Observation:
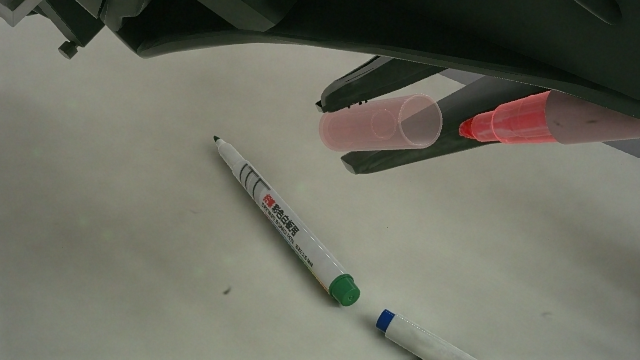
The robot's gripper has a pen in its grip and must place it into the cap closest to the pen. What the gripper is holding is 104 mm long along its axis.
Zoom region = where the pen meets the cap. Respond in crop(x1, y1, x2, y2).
crop(380, 0, 640, 260)
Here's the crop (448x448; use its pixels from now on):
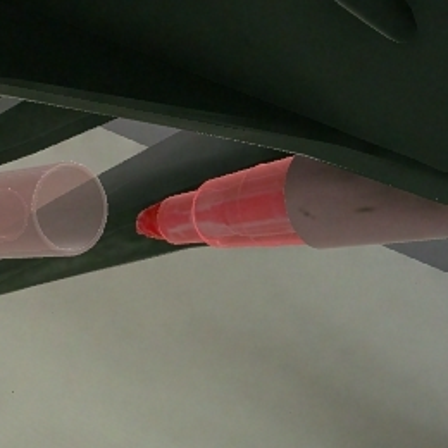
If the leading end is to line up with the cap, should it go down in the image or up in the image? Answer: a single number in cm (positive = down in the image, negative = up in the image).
-0.27
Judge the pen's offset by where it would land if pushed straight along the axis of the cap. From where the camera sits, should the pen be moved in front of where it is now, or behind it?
in front
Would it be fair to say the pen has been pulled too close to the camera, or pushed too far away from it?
pushed
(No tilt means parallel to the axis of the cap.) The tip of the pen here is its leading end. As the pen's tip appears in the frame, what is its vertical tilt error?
Tip tilted down
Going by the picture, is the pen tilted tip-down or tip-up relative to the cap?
tip-down
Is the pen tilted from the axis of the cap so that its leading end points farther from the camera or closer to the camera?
Closer
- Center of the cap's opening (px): x=70, y=208
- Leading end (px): x=138, y=223
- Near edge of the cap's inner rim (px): x=36, y=211
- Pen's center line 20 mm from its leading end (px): x=266, y=203
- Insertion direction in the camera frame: [-0.43, -0.04, 0.90]
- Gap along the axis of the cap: 0.49 cm
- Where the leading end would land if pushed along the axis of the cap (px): x=114, y=225
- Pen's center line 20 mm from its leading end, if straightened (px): x=257, y=216
